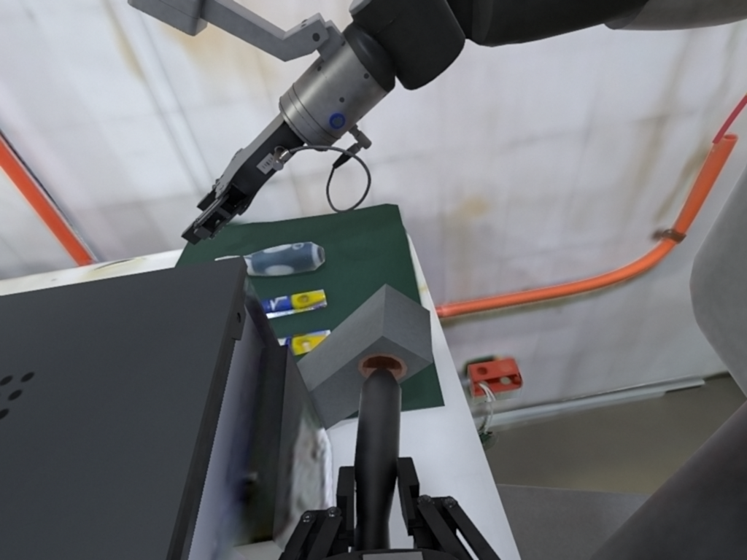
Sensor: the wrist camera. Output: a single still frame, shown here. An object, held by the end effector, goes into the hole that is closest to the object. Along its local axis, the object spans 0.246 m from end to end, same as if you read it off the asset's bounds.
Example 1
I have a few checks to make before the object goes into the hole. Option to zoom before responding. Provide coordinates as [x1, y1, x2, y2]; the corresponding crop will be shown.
[290, 320, 470, 500]
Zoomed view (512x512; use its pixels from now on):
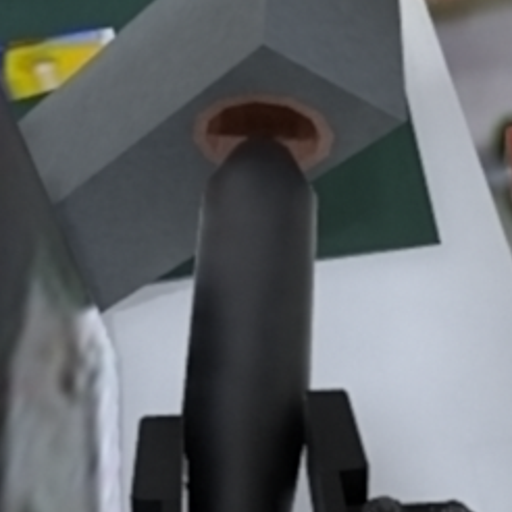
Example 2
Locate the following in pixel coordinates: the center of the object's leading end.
x=261, y=156
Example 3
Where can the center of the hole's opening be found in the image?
x=262, y=137
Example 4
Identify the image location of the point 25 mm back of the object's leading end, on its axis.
x=254, y=265
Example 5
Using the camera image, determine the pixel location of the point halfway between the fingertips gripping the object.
x=243, y=439
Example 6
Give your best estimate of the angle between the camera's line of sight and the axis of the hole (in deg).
55
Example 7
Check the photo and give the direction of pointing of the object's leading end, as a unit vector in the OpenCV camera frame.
[0.07, -0.66, 0.75]
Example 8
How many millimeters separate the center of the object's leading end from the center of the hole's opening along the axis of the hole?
1 mm
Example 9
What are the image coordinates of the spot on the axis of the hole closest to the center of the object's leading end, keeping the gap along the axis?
x=262, y=142
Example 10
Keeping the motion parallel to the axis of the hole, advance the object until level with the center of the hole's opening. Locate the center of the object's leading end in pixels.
x=261, y=151
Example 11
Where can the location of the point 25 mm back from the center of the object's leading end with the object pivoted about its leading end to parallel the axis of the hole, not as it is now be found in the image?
x=255, y=265
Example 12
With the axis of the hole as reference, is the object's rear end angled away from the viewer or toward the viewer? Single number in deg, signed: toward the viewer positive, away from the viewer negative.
0
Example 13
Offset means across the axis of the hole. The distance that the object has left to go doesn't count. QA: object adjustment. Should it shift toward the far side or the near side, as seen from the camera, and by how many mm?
Near side, 5 mm
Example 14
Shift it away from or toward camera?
Toward
